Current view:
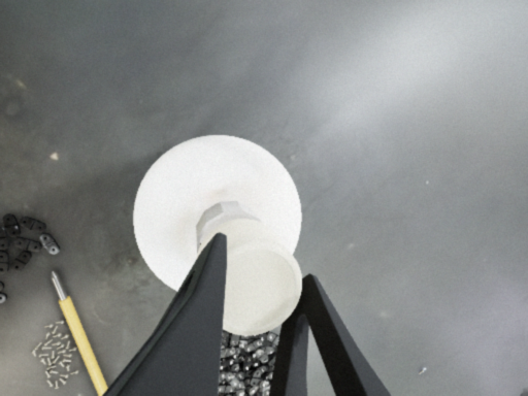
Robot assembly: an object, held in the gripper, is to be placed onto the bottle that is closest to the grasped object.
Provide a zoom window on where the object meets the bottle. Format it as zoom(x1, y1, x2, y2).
zoom(160, 150, 360, 350)
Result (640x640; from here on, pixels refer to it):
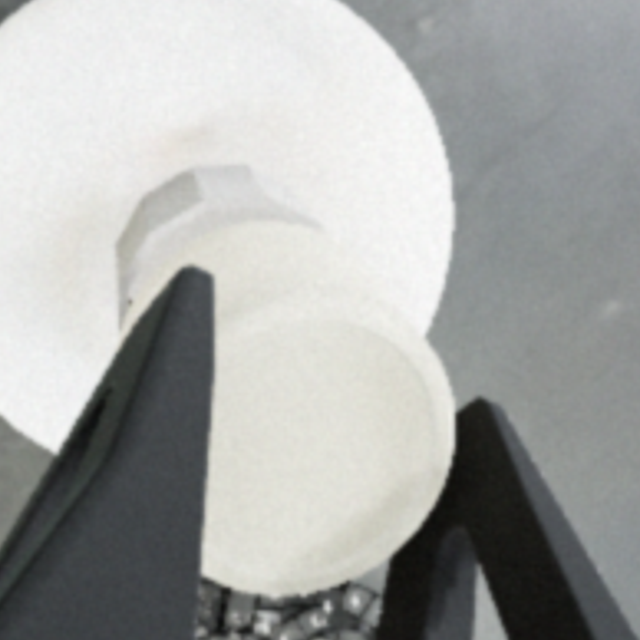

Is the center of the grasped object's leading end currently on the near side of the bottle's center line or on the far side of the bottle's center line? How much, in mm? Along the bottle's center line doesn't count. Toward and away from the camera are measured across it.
Far side, 8 mm

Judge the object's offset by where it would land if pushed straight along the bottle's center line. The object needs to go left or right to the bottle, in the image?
Left

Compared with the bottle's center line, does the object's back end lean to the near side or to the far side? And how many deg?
0 degrees
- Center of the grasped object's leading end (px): (263, 363)
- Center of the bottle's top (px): (237, 310)
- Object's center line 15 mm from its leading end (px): (285, 411)
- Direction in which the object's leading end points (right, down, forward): [-0.25, -0.18, 0.95]
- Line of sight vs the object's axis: 25 degrees
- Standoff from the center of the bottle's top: 2 mm
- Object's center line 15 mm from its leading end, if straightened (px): (283, 413)
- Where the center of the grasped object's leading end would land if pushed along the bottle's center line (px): (260, 356)
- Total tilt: 1 degree
